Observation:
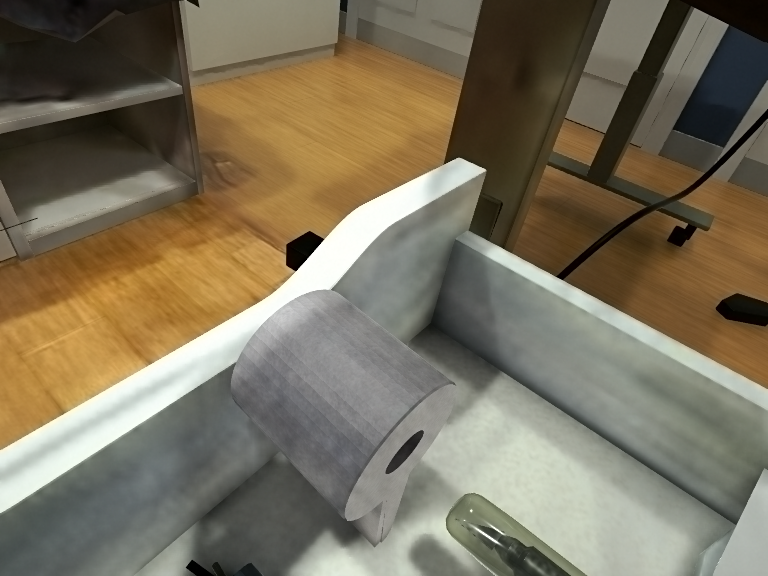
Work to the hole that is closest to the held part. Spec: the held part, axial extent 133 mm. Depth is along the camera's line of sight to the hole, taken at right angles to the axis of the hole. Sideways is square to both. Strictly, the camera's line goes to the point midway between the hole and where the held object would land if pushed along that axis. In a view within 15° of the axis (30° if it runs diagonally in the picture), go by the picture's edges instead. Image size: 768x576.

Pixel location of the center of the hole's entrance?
(405, 451)
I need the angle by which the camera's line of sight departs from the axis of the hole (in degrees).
77 deg
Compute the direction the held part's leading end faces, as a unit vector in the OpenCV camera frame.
[-0.73, -0.42, 0.53]
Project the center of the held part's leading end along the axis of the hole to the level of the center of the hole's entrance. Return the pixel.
(398, 453)
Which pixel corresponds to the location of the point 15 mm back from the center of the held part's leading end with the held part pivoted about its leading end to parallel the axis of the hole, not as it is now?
(505, 551)
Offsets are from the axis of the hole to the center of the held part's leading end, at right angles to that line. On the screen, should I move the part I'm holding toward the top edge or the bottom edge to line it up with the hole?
top
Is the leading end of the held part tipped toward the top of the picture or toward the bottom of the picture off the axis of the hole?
Down
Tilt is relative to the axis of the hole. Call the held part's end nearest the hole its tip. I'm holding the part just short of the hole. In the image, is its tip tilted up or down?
Down
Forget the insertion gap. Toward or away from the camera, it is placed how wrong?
Too much toward the camera
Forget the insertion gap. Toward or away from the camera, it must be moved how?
Away from the camera
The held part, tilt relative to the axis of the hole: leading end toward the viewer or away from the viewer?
Away
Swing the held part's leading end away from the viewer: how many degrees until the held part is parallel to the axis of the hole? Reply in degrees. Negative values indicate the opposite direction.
-7
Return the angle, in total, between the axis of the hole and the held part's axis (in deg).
8 deg
